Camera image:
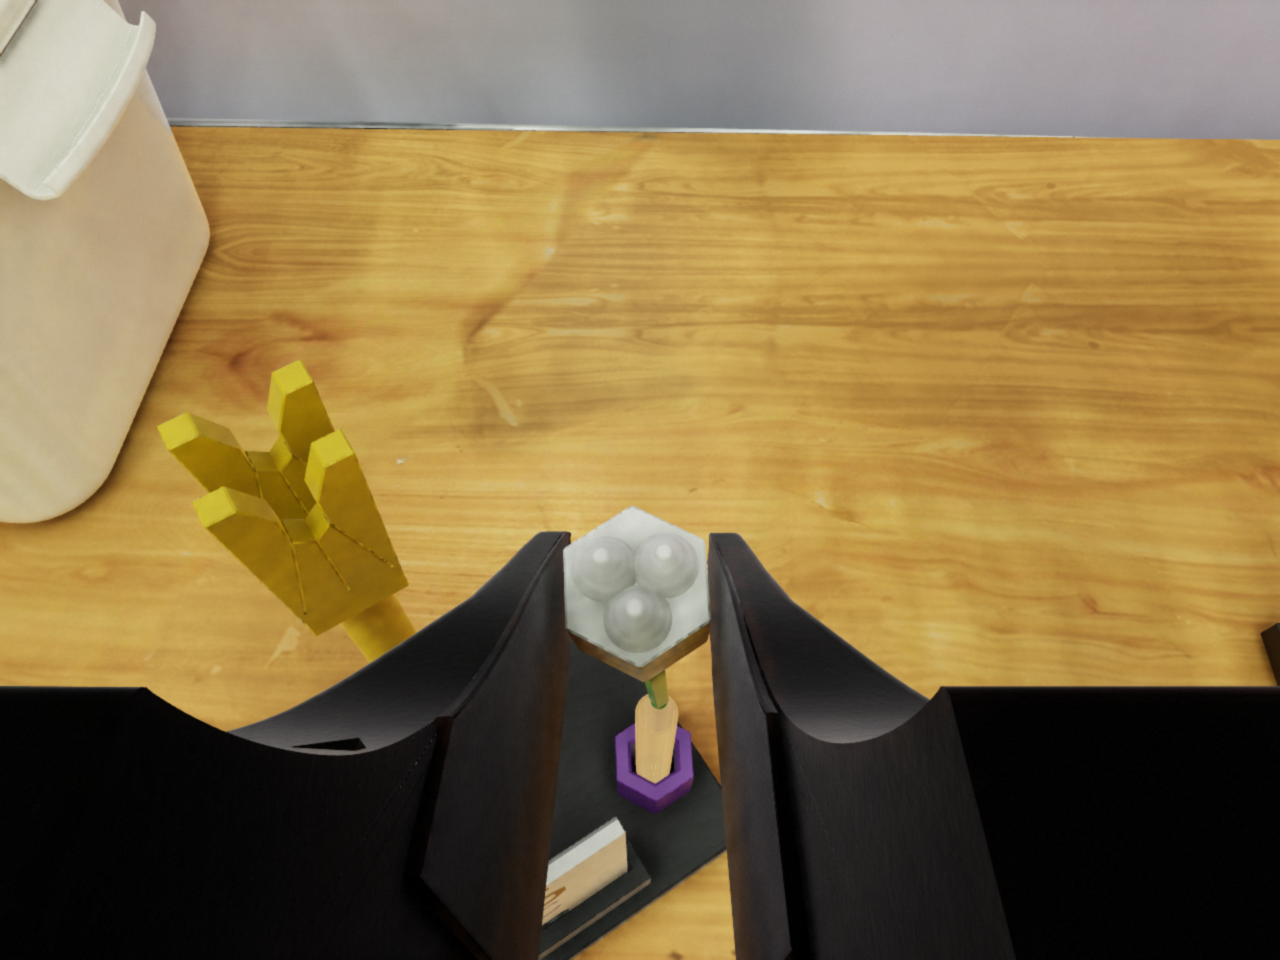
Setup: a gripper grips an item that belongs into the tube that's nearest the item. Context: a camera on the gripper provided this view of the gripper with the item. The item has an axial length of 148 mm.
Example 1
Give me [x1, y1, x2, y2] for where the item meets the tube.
[570, 620, 730, 780]
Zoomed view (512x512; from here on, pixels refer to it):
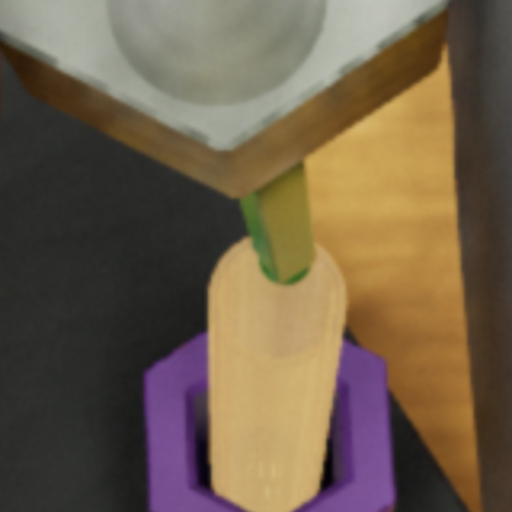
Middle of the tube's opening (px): (277, 298)
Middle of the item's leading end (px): (286, 260)
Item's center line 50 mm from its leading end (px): (270, 181)
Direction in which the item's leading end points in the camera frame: [0.04, 0.33, 0.94]
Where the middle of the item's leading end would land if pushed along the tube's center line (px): (281, 325)
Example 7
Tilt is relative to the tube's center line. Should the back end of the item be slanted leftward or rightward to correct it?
It should be slanted rightward.
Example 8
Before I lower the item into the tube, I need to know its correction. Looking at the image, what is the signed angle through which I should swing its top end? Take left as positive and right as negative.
-2°
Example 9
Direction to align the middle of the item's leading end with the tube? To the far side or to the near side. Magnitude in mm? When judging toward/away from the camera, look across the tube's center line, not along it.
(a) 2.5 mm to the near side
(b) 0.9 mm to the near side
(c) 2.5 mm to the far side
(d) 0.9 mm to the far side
c
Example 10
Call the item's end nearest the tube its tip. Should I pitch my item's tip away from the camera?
No.
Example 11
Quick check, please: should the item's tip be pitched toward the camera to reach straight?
Yes
